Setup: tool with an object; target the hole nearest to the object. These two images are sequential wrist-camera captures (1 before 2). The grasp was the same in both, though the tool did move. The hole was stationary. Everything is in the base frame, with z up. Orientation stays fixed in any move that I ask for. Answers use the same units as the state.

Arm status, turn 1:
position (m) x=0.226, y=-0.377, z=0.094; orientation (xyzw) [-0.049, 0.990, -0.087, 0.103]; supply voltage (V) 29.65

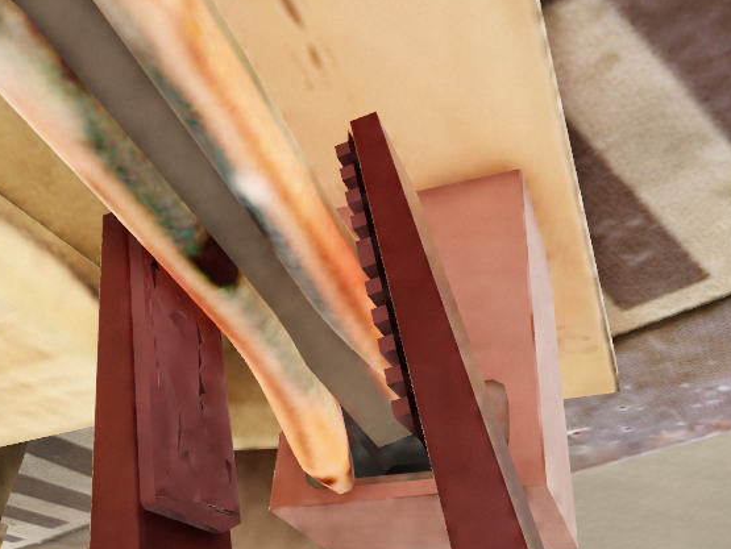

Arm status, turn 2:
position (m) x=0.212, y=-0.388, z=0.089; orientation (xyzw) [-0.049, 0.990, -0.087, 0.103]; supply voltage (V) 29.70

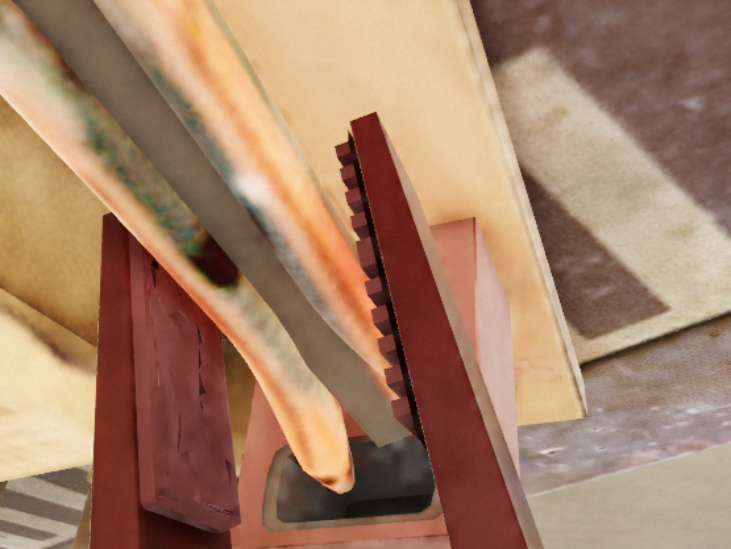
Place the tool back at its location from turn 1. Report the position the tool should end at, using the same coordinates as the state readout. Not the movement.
x=0.226, y=-0.377, z=0.094
